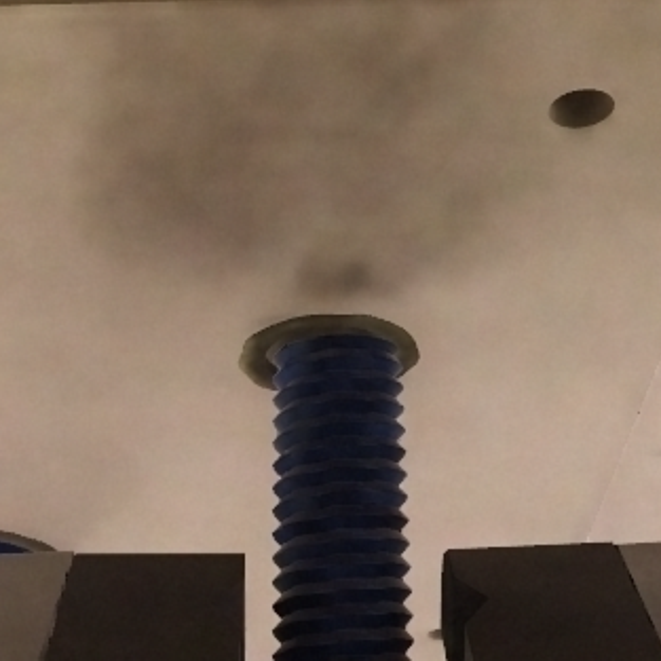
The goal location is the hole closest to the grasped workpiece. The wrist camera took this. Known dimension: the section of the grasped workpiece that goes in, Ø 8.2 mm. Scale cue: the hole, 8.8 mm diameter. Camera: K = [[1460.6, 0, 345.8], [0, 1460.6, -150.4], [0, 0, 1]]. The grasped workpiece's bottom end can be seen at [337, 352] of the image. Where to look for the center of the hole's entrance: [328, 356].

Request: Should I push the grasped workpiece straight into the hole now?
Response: No. Swing the grasped workpiece's back end 2° right and 11° toward the camera, pivoting on its leading end. Shift the grasped workpiece 0.6 mm left and 8.7 mm away from the camera. Then slide it straight in.
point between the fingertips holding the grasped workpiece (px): [342, 654]
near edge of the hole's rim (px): [326, 326]
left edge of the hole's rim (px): [264, 361]
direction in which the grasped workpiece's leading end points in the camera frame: [-0.03, -0.83, 0.56]
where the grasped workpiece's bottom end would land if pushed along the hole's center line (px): [333, 295]
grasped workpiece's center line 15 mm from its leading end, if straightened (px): [353, 604]
